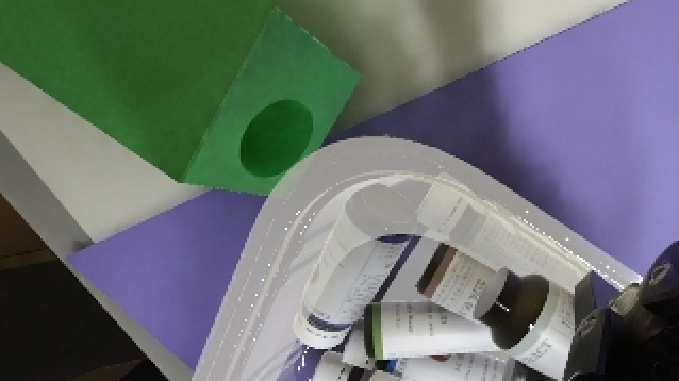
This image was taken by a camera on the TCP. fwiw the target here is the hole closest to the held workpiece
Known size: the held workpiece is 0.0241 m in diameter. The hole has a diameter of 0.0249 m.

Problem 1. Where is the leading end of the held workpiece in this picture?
(490, 292)

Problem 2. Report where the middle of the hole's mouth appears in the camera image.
(279, 140)

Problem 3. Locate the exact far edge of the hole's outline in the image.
(301, 155)

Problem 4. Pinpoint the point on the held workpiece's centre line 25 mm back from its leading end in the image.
(561, 336)

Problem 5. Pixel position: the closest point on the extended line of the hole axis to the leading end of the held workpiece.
(494, 291)

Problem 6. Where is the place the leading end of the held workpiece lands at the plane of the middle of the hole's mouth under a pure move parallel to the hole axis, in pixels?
(246, 121)

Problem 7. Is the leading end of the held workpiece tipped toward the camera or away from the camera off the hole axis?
toward

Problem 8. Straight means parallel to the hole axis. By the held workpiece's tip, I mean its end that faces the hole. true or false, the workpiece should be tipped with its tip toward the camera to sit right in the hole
false

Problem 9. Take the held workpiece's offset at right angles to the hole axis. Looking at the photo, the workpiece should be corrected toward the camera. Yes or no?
No

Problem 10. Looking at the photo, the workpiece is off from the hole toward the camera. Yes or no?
Yes

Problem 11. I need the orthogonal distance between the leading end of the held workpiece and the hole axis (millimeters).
13.6 mm
